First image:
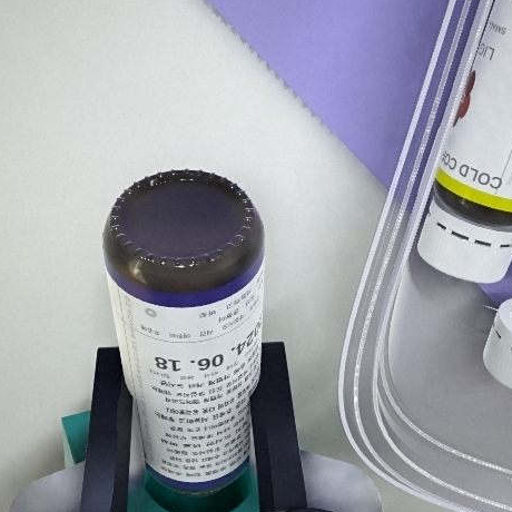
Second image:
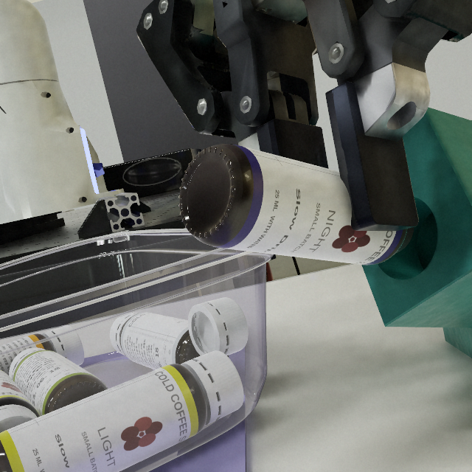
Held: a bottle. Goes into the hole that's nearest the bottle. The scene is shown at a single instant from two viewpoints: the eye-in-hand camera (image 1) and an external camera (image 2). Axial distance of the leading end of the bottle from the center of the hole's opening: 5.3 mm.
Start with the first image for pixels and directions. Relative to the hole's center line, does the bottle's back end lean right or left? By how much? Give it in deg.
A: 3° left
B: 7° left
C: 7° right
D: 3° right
B

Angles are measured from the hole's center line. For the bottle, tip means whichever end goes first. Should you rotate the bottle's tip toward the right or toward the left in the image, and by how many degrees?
Toward the left, 7°

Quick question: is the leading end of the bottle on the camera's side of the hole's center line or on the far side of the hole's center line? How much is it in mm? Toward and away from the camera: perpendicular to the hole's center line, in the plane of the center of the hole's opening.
2.6 mm to the camera's side

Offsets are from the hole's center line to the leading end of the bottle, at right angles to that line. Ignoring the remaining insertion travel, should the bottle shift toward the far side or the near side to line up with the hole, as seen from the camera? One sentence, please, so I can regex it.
It should shift toward the far side.

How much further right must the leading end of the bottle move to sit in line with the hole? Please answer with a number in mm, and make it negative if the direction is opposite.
0.1
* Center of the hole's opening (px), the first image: [199, 463]
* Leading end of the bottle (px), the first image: [198, 461]
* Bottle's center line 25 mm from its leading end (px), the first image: [194, 393]
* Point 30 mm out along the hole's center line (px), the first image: [212, 383]
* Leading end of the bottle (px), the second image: [391, 227]
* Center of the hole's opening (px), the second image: [402, 237]
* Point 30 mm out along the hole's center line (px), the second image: [328, 228]
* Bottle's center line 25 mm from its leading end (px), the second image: [336, 217]
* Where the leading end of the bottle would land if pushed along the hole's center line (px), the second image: [403, 229]
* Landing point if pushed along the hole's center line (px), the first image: [196, 474]

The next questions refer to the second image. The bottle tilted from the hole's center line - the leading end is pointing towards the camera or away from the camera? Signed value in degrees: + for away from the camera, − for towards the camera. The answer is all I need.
7

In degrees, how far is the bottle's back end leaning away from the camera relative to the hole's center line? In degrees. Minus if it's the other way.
-7
